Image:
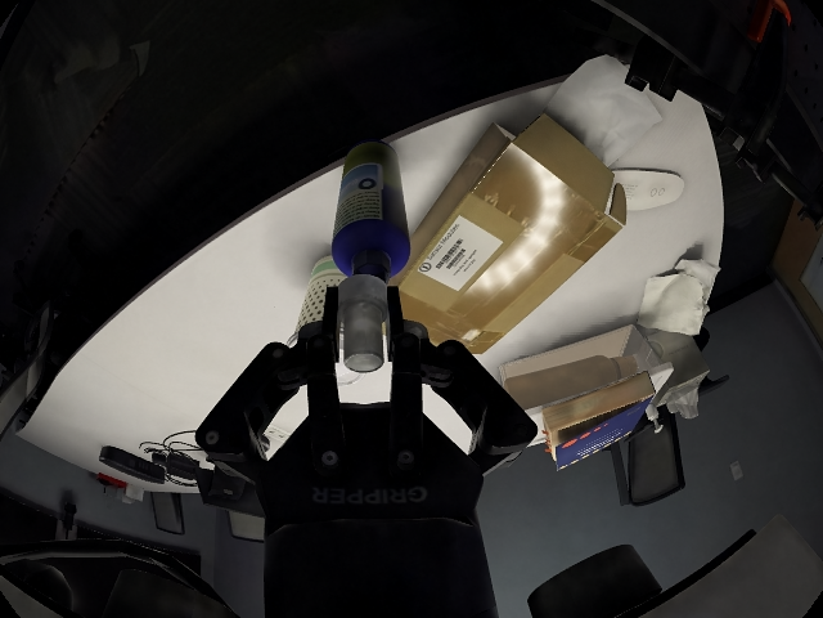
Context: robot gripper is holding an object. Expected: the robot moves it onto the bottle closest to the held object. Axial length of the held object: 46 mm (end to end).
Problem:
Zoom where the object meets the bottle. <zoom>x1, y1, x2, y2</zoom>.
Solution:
<zoom>280, 240, 440, 400</zoom>
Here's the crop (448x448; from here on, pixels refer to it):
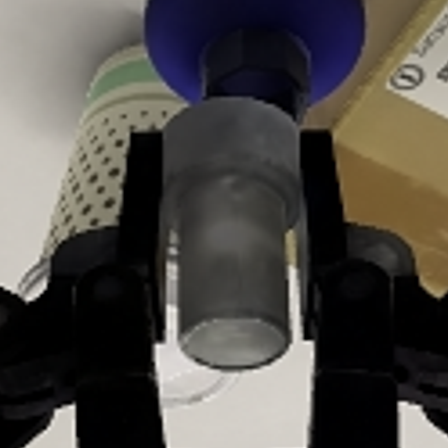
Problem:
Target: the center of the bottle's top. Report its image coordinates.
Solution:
(255, 104)
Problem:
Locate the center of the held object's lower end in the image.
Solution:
(230, 147)
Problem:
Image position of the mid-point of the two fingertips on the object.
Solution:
(230, 162)
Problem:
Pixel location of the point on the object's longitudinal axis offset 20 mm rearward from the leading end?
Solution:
(232, 226)
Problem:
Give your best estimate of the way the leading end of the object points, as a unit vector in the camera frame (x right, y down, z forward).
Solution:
[-0.10, -0.76, 0.64]
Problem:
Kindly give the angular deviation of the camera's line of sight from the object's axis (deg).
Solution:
47
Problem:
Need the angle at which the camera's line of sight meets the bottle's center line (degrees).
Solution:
44
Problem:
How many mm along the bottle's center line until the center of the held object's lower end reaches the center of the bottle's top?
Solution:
15 mm
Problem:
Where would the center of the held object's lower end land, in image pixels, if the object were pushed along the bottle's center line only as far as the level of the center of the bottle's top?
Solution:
(231, 96)
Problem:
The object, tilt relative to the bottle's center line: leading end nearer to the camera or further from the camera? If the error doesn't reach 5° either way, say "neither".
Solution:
neither
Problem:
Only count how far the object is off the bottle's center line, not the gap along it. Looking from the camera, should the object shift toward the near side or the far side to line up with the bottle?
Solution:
Far side
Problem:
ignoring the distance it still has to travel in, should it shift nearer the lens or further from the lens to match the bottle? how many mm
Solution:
further from the lens, 3 mm
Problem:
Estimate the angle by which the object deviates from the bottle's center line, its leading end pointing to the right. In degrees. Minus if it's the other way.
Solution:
-1
